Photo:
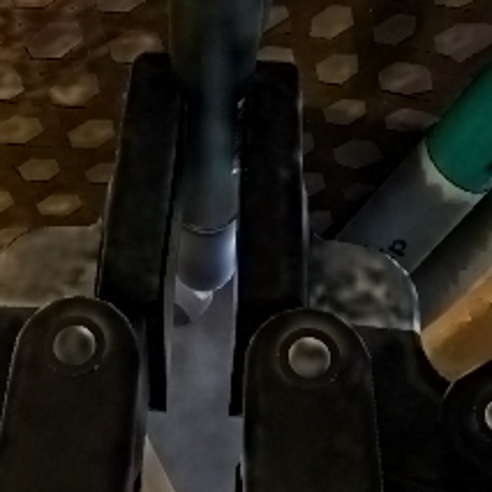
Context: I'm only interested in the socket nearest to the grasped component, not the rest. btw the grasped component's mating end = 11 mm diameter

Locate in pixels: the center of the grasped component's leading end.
[202, 292]
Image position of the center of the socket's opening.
[171, 283]
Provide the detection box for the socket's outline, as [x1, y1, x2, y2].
[128, 241, 213, 326]
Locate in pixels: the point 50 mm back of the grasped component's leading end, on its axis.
[206, 190]
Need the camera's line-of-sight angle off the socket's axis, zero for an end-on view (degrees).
19.0°
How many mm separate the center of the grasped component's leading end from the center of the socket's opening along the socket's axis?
9.9 mm
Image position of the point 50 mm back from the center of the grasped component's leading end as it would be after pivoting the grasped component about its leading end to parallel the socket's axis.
[242, 182]
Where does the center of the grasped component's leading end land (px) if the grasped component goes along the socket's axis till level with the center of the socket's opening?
[195, 309]
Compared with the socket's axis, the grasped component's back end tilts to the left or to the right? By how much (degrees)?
left, 5.3°
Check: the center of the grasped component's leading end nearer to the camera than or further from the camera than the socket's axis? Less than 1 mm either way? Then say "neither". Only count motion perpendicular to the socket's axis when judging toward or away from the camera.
nearer
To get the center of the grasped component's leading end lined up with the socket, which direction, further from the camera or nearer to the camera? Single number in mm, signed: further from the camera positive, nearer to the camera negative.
3.0
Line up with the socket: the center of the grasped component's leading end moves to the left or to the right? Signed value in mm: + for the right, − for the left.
-5.8
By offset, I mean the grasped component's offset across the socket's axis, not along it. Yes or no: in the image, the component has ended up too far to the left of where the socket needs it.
No
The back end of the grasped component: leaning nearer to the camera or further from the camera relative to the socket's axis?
nearer
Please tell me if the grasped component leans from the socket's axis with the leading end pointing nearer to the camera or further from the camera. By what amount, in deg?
further, 3.2°
